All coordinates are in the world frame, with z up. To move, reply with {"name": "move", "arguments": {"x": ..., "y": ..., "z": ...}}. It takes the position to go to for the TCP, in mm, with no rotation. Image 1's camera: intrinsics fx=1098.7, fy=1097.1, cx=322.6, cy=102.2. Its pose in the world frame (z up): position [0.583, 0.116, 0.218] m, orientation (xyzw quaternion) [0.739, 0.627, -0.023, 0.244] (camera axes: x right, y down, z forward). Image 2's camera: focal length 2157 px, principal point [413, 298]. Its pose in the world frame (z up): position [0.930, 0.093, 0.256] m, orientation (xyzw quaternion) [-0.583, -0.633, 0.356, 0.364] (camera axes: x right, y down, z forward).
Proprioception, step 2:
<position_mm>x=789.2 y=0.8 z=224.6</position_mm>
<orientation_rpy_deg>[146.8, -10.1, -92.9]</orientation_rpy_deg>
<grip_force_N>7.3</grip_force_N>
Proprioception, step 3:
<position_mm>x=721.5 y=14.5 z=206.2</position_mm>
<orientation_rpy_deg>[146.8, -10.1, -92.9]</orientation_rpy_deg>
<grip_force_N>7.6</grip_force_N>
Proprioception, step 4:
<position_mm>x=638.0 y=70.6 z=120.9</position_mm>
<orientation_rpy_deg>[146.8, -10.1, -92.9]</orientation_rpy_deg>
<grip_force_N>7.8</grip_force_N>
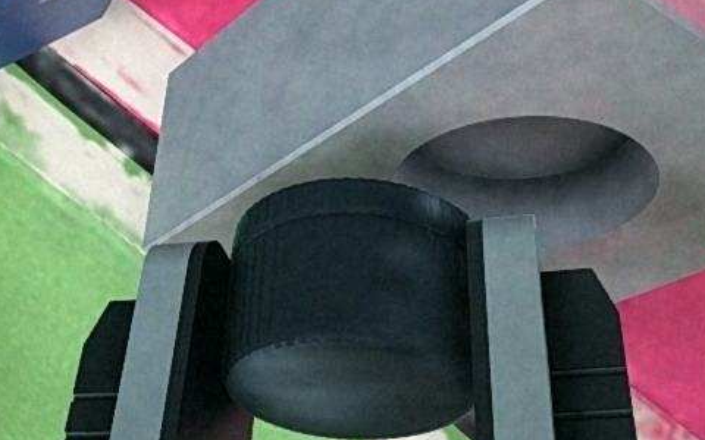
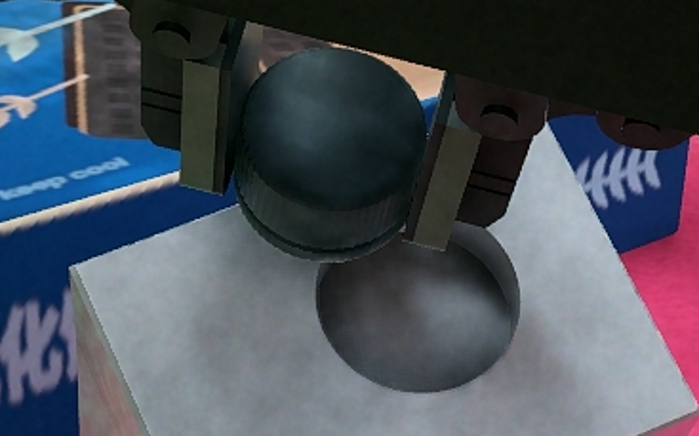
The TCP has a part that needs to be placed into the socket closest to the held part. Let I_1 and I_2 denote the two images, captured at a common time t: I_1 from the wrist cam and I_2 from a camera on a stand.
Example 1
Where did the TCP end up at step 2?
x=789.2 y=0.8 z=224.6

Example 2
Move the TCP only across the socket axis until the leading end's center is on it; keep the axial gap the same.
{"name": "move", "arguments": {"x": 646.9, "y": 87.0, "z": 111.9}}
